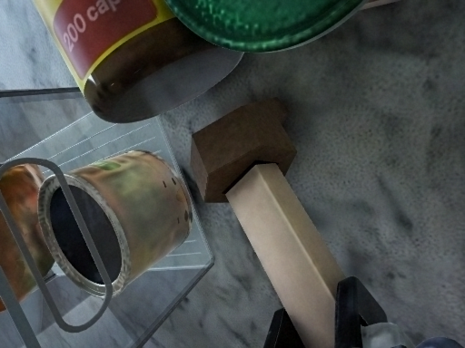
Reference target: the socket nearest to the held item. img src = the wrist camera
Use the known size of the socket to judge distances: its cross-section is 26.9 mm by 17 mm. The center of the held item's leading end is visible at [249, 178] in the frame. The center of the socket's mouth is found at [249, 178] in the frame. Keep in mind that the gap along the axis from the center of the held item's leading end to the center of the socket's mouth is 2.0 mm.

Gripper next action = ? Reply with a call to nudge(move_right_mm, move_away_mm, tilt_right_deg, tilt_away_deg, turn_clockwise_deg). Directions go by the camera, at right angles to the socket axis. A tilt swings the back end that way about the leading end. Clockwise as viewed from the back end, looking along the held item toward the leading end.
nudge(0.1, 4.0, -4, -7, 3)
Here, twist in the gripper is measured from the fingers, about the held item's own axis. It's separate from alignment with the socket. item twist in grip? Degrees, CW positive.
-12.2°
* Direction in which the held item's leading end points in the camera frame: [-0.45, -0.82, 0.36]
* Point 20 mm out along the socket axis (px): [267, 214]
